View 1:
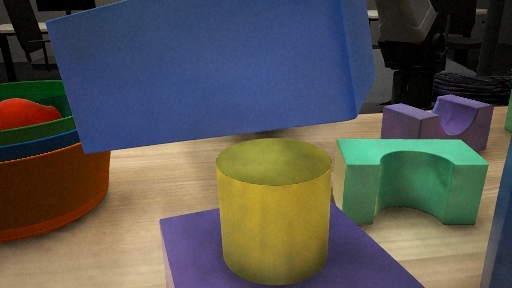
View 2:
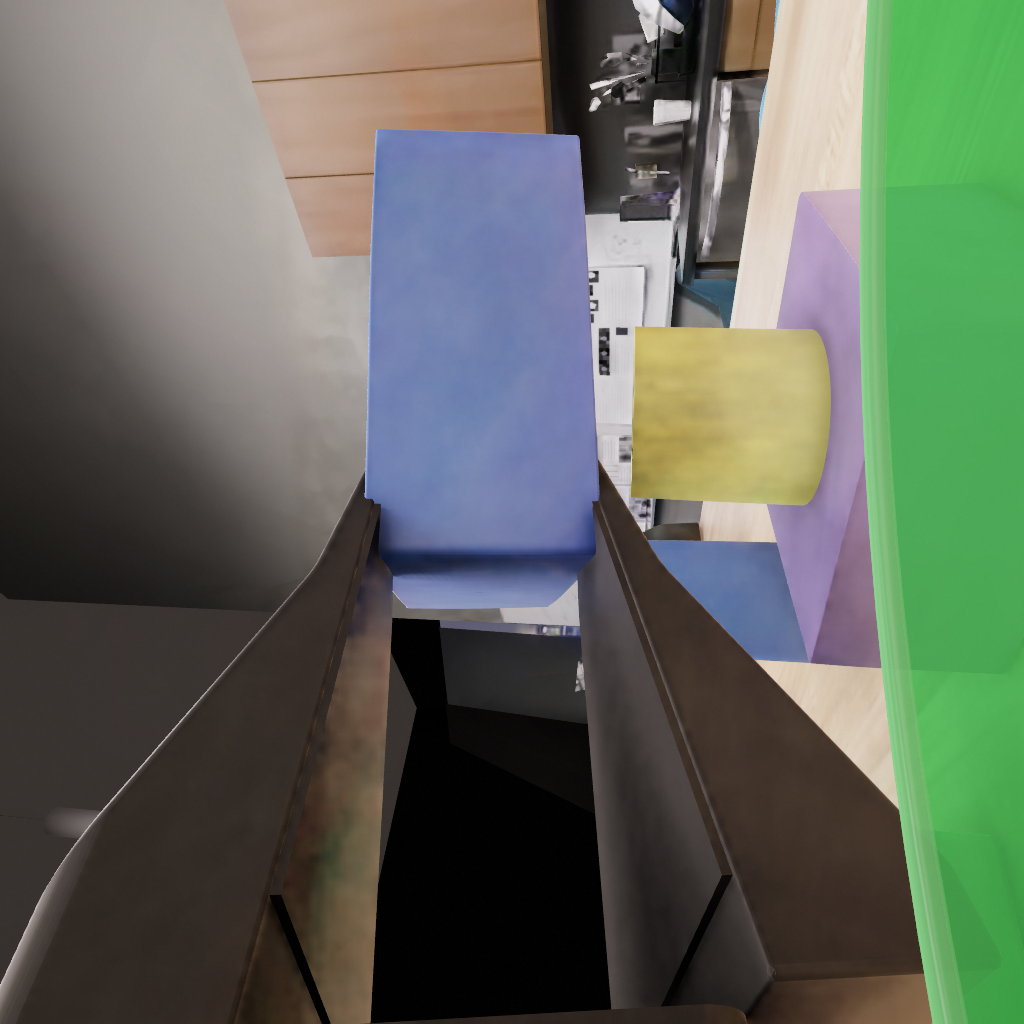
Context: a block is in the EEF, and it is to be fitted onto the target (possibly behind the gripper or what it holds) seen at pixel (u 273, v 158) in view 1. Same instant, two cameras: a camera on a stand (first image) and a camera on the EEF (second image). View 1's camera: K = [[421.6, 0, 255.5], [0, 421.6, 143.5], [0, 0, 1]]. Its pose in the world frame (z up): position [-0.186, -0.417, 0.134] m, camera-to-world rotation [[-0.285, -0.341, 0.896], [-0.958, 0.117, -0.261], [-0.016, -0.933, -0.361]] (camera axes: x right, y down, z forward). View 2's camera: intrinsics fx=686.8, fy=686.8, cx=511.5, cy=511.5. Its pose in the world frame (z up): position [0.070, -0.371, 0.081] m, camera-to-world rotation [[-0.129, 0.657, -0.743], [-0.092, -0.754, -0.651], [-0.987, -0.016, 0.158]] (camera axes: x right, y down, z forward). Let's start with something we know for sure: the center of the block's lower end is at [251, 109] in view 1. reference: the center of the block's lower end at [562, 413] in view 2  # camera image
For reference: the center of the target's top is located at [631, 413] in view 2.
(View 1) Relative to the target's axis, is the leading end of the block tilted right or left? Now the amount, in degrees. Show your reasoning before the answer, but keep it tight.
Leading end at [251, 109]
30 mm back along its center line: [233, 16]
If it were straight, that would be at [250, 15]
The difference has a component of 17.1 px left
At about 3.23 px/mm, that's 17.1 / 3.23 = 5.3 mm
Its back end leans asin(5.3 / 30) = 10° that way, so its leading end points right
So: 10° right

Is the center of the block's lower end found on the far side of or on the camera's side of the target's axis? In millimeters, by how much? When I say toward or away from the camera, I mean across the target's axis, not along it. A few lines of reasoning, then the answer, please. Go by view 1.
View 1: leading end at [251, 109], target at [273, 158]
View 2: leading end at [562, 413], target at [631, 413]
Let g be the gap along the axis, d the offset away from view 1's camera, and s the offset to the right in view 1
s ≈ -7.0 mm
In view 1 it looks 16.0 mm out along the axis: 0.92 g + 0.39 d + 0.01 s = 16.0
In view 2 it looks -0.1 mm across the axis (down is positive): 0.77 d + 0.64 s = -0.1
Solving: g = 15.1 mm, d = 5.7 mm
So: 5.7 mm to the far side

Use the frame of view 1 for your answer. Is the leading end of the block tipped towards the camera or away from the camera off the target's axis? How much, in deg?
8° towards

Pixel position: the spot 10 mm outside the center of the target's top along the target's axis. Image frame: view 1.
[273, 129]

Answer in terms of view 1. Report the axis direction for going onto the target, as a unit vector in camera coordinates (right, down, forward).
[0.02, 0.93, 0.36]

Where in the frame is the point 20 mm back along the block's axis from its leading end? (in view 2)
[470, 413]

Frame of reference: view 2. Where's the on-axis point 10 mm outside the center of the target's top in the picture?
[587, 413]

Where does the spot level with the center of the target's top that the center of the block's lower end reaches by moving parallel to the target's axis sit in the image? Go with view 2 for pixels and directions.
[632, 412]

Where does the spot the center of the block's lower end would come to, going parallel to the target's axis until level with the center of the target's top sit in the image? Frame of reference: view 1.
[252, 152]
